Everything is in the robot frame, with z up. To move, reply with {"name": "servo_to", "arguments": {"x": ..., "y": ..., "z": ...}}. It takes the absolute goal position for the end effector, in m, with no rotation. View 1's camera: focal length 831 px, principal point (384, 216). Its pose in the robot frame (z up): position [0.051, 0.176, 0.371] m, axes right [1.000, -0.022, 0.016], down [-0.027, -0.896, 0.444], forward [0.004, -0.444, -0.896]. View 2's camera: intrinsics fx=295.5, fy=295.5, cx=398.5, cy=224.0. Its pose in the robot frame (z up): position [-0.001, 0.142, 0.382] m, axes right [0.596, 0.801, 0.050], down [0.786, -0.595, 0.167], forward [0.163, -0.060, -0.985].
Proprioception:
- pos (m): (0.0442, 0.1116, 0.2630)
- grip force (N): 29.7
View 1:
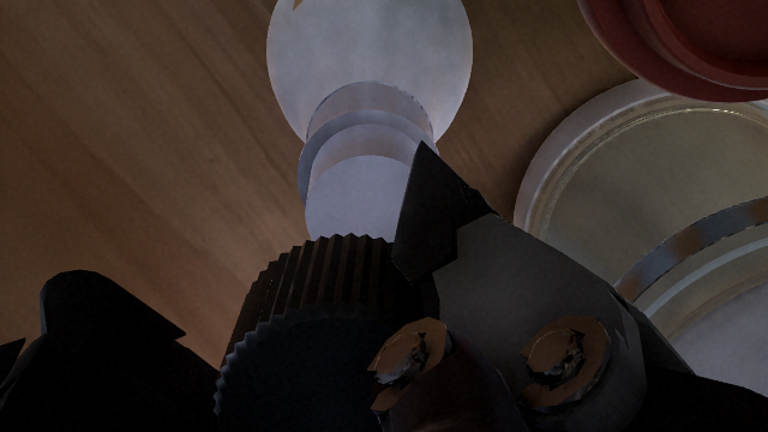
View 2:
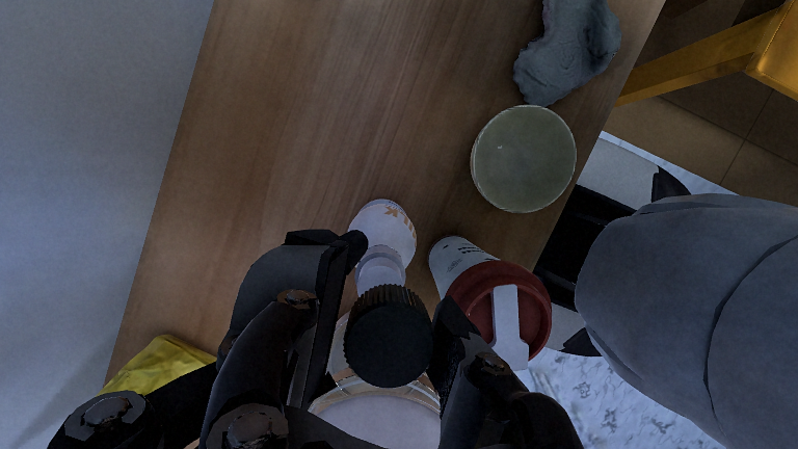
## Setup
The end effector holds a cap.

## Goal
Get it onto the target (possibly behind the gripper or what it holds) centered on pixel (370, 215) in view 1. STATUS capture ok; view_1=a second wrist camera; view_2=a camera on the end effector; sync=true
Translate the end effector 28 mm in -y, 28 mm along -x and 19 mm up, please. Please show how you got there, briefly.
Now at (0.0442, 0.1116, 0.2630)
Move by (-0.0280, -0.0280, 0.0190)
x: 0.0442 - 0.0280 = 0.0162
y: 0.1116 - 0.0280 = 0.0836
z: 0.2630 + 0.0190 = 0.2820
Final answer: {"name": "servo_to", "arguments": {"x": 0.0162, "y": 0.0836, "z": 0.2820}}
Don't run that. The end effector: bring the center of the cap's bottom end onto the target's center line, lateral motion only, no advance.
{"name": "servo_to", "arguments": {"x": 0.0466, "y": 0.1046, "z": 0.2630}}
